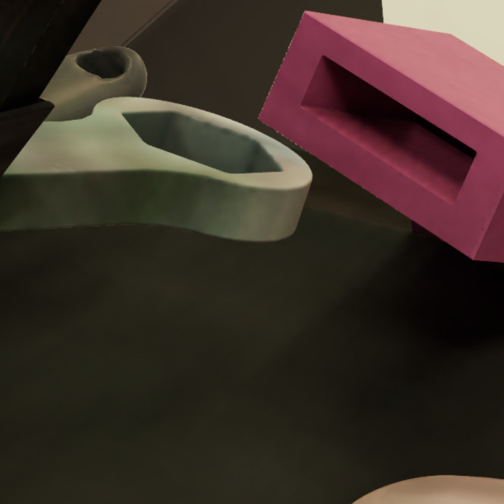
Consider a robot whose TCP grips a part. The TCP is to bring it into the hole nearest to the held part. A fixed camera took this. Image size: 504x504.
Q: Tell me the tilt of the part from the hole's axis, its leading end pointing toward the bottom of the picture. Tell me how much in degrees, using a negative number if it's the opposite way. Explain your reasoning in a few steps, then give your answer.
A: Leading end at x=267, y=165
50 mm back along its center line: x=60, y=172
If it were straight, that would be at x=62, y=144
The difference has a component of 28.4 px toward the bottom of the picture
At about 6.56 px/mm, that's 28.4 / 6.56 = 4.3 mm
Its tail end leans asin(4.3 / 50) = 5° that way, so its leading end points toward the top of the picture
Final answer: -5

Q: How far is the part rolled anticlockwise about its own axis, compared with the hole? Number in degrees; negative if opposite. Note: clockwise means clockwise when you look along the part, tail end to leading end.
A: 3

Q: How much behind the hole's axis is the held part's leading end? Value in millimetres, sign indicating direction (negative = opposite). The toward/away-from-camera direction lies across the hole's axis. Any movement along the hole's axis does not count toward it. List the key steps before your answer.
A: Leading end at x=267, y=165, hole at x=386, y=129
Gap along the axis ≈ 27.7 mm
Pushed straight in, it lands at x=369, y=176
Its miss has a component of 11.8 px away from the viewer
Scale that way ≈ 4.72 px/mm
Offset = 11.8 / 4.72 = 2.5 mm
Final answer: 2.5

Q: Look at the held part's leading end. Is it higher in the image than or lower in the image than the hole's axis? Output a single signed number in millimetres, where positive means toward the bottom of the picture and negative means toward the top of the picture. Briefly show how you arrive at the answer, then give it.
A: Leading end at x=267, y=165, hole at x=386, y=129
Gap along the axis ≈ 27.7 mm
Pushed straight in, it lands at x=369, y=176
Its miss has a component of 49.1 px toward the bottom of the picture
Scale that way ≈ 5.92 px/mm
Offset = 49.1 / 5.92 = 8.3 mm
Final answer: 8.3

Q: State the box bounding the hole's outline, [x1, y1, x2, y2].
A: [299, 54, 477, 206]

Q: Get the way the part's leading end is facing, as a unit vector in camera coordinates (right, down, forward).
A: [0.61, -0.01, 0.80]

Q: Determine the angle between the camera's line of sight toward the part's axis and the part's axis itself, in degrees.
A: 39

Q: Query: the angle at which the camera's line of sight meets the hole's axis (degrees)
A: 37

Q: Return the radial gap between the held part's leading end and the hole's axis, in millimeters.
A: 8.7
